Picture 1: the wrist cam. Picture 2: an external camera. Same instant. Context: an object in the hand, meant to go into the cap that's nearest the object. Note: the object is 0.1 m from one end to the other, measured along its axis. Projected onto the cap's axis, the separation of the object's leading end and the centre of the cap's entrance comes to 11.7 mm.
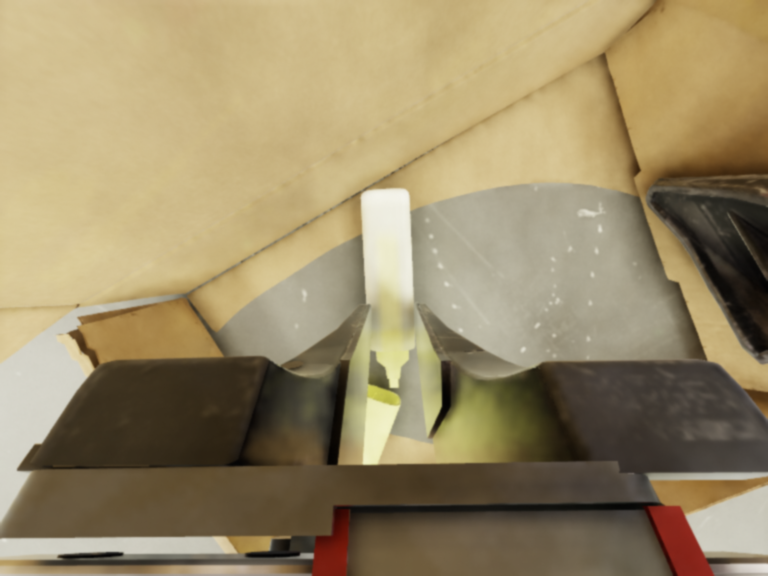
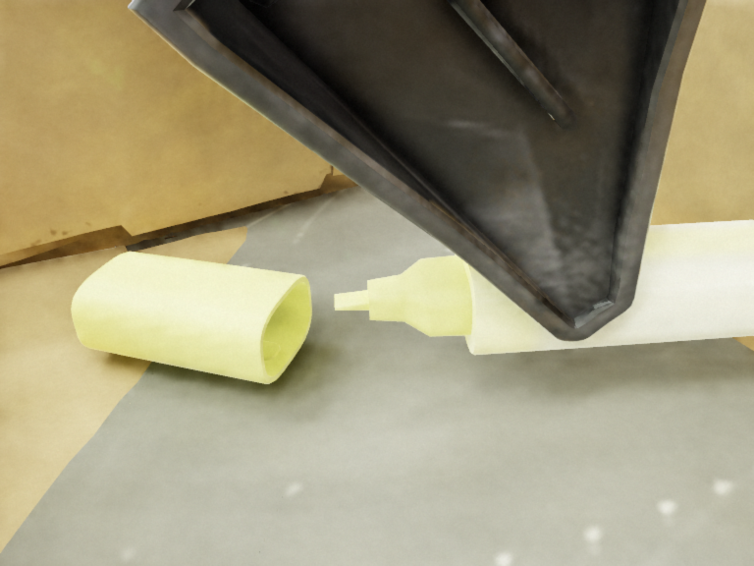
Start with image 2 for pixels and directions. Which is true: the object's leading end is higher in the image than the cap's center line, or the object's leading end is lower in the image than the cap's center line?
higher
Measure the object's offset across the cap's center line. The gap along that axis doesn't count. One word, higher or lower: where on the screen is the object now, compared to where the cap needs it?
higher
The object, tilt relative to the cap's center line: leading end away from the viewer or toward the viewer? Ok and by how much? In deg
toward, 17 degrees
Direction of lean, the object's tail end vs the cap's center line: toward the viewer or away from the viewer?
away
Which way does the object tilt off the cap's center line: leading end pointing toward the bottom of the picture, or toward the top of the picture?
down
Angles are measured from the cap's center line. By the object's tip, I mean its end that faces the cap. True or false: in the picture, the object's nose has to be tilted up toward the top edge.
True
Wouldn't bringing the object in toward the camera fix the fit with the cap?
No
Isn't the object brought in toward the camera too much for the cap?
Yes
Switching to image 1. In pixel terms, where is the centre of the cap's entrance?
(381, 394)
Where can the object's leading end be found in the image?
(394, 387)
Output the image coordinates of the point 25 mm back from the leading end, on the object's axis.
(391, 342)
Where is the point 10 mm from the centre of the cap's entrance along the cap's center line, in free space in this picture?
(386, 379)
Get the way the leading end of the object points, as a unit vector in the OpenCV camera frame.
[0.05, 0.98, 0.17]
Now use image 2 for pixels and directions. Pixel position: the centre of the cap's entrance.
(288, 328)
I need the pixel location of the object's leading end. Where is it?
(334, 302)
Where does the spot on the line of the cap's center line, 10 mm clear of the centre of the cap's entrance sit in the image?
(336, 336)
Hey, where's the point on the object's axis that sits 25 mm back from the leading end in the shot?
(475, 293)
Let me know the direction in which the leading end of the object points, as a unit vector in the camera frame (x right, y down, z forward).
[-1.00, 0.06, -0.03]
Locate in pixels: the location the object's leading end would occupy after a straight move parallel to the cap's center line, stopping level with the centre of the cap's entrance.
(274, 292)
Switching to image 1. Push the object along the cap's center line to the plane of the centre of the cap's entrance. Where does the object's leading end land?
(387, 406)
